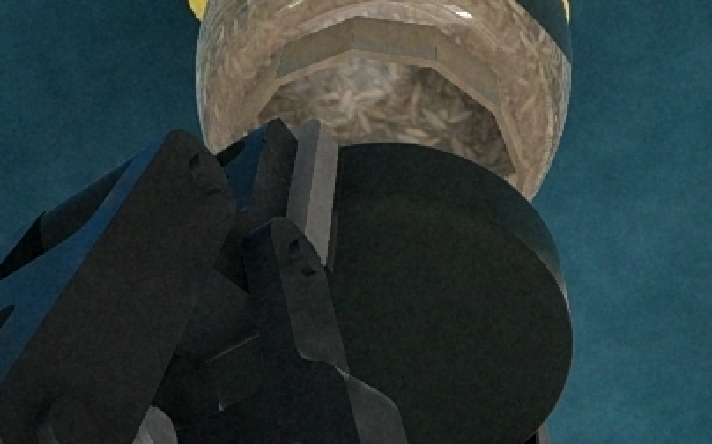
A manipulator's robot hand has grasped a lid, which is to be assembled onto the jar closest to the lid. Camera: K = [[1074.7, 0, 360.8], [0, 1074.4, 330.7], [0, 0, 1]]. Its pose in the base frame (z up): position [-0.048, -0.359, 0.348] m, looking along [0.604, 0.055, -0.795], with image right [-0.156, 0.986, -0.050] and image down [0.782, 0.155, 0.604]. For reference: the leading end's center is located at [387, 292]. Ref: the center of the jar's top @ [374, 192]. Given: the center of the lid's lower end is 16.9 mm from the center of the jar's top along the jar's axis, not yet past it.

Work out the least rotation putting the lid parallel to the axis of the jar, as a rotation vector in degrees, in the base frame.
[0, -1, 0]

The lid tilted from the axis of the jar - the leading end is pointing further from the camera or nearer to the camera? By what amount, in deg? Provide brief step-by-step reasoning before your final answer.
If it were straight, the lid would be seen about 35° from end-on
It's seen about 36° from end-on
Its tail end leans 36 - 35 = 1° further from the camera, so its leading end points nearer to the camera
Final answer: nearer, 1°

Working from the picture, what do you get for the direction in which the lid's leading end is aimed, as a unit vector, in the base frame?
[-0.01, -0.01, -1.00]

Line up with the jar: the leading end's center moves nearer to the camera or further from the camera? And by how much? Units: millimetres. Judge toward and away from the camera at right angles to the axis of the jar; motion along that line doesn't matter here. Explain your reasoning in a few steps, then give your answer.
Leading end at [387, 292], jar at [374, 192]
Gap along the axis ≈ 16.9 mm
Pushed straight on, it lands at [390, 242]
Its miss has a component of 49.2 px further from the camera
Scale that way ≈ 4.49 px/mm
Offset = 49.2 / 4.49 = 11.0 mm
Final answer: nearer, 11.0 mm

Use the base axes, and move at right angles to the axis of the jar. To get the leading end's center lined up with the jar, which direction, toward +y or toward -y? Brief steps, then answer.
Move to the right ≈ -3.5 mm, along [-0.11, 0.99, 0.00]
Move further from the camera ≈ -11.0 mm, along [0.99, 0.11, 0.00]
y: -3.5 × 0.99 + -11.0 × 0.11 = -4.7 mm
Final answer: -y

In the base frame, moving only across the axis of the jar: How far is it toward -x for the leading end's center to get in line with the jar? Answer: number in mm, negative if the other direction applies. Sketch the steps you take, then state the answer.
Move to the right ≈ -3.5 mm, along [-0.11, 0.99, 0.00]
Move further from the camera ≈ -11.0 mm, along [0.99, 0.11, 0.00]
x: -3.5 × -0.11 + -11.0 × 0.99 = -10.5 mm
Final answer: 10.5
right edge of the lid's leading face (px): [560, 303]
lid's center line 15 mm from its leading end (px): [384, 344]
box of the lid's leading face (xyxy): [215, 138, 562, 419]
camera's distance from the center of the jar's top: 20.4 cm
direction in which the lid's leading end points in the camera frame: [0.05, -0.62, 0.79]
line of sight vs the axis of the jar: 30°
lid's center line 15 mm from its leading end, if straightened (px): [384, 343]
